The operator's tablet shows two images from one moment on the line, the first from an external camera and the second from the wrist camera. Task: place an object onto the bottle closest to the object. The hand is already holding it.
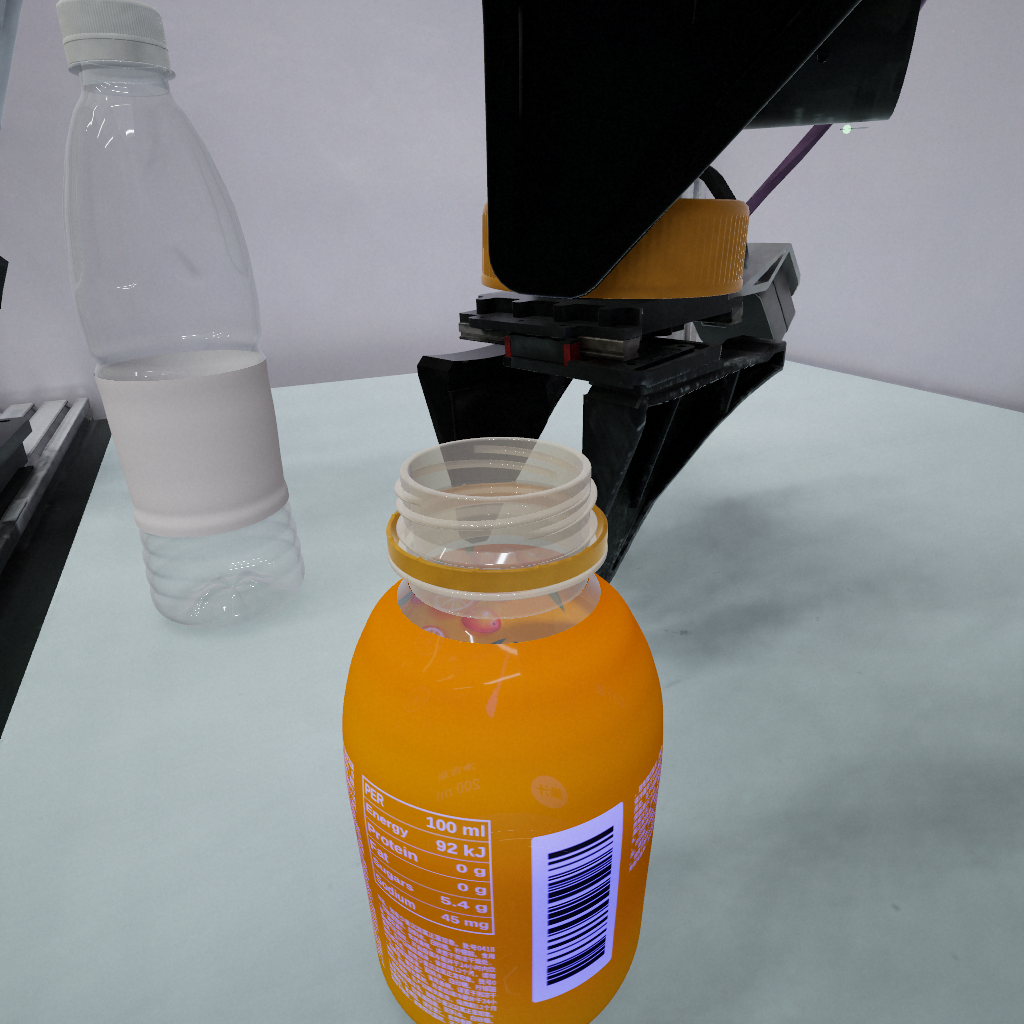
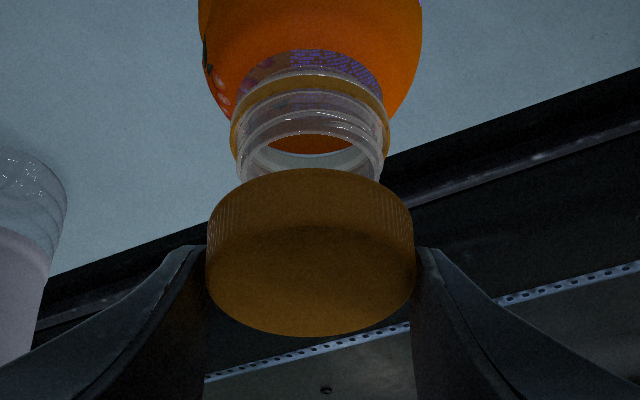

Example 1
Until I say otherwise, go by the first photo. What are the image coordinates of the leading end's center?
(608, 283)

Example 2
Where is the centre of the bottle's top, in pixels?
(496, 463)

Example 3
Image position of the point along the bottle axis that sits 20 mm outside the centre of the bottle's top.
(492, 347)

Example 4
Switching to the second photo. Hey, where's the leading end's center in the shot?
(310, 235)

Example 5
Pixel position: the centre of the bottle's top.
(310, 178)

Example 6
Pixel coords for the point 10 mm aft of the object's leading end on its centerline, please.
(311, 279)

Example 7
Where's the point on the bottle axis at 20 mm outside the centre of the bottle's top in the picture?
(310, 248)

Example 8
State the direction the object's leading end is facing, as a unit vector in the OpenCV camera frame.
[-0.02, -0.77, 0.64]

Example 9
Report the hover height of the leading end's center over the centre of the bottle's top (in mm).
29.7 mm

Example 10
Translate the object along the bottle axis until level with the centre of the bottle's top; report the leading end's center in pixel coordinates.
(310, 124)

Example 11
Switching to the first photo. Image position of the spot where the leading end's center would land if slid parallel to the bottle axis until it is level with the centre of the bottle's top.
(603, 464)

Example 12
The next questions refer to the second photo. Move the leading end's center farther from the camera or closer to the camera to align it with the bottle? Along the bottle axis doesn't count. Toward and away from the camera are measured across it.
farther

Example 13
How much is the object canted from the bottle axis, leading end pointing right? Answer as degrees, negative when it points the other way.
-0.7

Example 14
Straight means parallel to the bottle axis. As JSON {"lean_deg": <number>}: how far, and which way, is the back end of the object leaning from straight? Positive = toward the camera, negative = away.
{"lean_deg": 1.9}

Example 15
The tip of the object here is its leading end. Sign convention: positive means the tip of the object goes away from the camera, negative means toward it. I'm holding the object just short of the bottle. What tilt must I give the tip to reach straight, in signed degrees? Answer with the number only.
-1.9

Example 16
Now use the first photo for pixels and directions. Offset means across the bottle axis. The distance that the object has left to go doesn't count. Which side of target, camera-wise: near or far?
Near.

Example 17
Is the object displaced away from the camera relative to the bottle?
No
